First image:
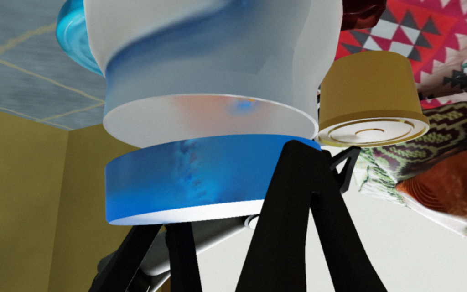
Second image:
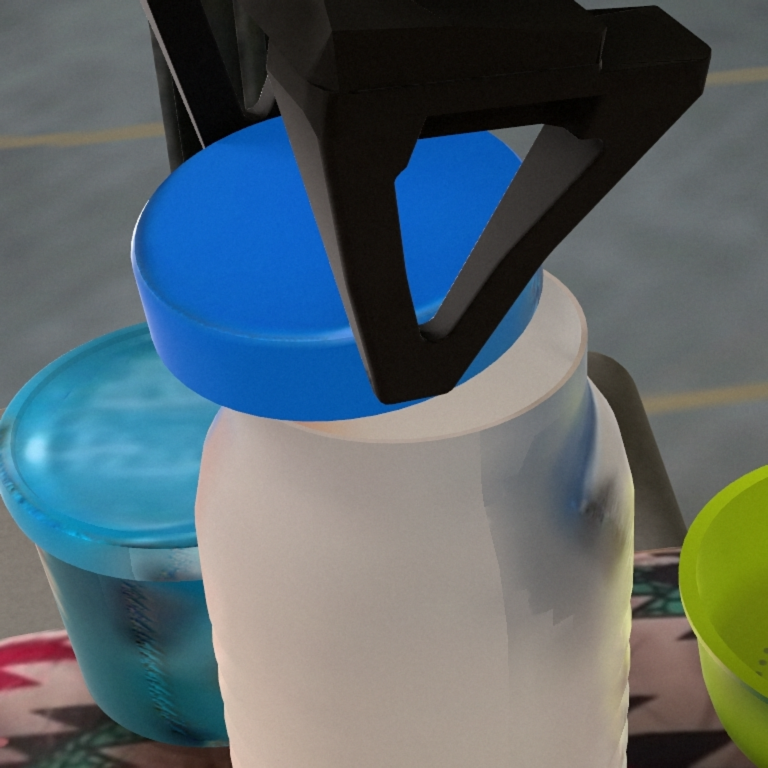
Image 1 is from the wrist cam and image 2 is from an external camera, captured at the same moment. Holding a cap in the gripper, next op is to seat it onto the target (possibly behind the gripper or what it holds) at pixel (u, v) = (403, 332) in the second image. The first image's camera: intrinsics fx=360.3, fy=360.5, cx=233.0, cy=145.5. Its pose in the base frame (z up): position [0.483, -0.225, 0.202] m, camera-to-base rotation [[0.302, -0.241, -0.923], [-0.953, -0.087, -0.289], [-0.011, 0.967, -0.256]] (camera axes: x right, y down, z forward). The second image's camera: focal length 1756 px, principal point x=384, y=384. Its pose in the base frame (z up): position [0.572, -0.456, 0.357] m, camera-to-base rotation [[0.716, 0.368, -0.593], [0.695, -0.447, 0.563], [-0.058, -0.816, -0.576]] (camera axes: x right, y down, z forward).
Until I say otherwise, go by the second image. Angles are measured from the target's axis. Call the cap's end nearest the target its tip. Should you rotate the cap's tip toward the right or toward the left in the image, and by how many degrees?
Toward the left, 4°
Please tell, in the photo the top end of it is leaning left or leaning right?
left
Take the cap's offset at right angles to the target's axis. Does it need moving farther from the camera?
No.
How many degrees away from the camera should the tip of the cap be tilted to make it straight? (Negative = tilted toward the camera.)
-6°
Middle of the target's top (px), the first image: x=212, y=134
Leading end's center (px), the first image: x=215, y=164
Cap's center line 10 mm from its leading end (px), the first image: x=217, y=191
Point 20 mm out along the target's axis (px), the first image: x=210, y=192
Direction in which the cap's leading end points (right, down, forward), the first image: [-0.11, -0.96, 0.24]
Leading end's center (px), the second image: x=344, y=287
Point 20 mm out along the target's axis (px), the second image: x=398, y=245
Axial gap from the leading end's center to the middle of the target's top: 8.1 mm
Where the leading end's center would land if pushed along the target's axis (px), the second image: x=347, y=321
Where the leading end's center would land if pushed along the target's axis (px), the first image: x=215, y=143
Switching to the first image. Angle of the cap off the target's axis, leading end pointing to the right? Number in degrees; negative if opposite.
-7
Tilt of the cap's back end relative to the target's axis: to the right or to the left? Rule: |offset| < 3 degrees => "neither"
Right
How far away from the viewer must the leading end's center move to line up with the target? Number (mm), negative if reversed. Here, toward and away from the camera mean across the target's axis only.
-12.1
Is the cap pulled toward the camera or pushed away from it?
pushed
